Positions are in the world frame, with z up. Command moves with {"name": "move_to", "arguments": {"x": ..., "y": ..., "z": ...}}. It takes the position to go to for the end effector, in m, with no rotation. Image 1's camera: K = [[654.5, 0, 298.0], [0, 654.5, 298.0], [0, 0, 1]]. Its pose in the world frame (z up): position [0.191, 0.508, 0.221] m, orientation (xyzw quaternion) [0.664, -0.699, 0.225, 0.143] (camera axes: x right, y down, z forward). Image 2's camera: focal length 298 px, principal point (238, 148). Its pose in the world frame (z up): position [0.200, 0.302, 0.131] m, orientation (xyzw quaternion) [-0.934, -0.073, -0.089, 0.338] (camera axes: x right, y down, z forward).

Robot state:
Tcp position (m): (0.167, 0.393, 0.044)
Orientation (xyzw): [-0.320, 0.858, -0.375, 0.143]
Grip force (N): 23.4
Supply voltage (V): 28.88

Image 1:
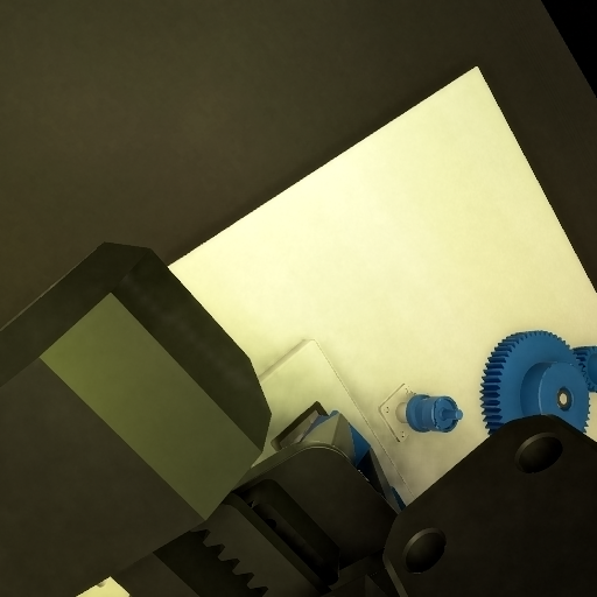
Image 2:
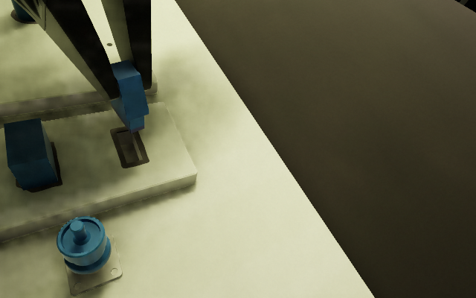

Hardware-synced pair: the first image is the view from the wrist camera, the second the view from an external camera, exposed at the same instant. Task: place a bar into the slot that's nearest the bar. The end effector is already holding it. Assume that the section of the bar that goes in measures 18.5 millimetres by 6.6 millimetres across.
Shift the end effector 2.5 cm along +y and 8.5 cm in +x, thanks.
{"name": "move_to", "arguments": {"x": 0.252, "y": 0.418, "z": 0.044}}
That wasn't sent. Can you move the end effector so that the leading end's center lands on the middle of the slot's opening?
{"name": "move_to", "arguments": {"x": 0.169, "y": 0.387, "z": 0.031}}
